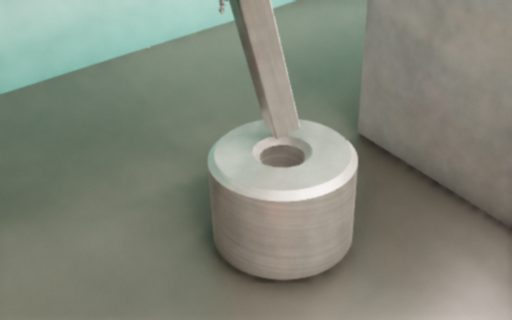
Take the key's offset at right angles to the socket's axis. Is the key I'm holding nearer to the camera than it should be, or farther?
It's farther than it should be.
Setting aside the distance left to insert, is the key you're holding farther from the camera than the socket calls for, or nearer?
Farther
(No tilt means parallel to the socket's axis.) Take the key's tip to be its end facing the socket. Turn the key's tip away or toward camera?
toward
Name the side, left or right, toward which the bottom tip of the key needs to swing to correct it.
left
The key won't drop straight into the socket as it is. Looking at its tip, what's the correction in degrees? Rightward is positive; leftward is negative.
-10°
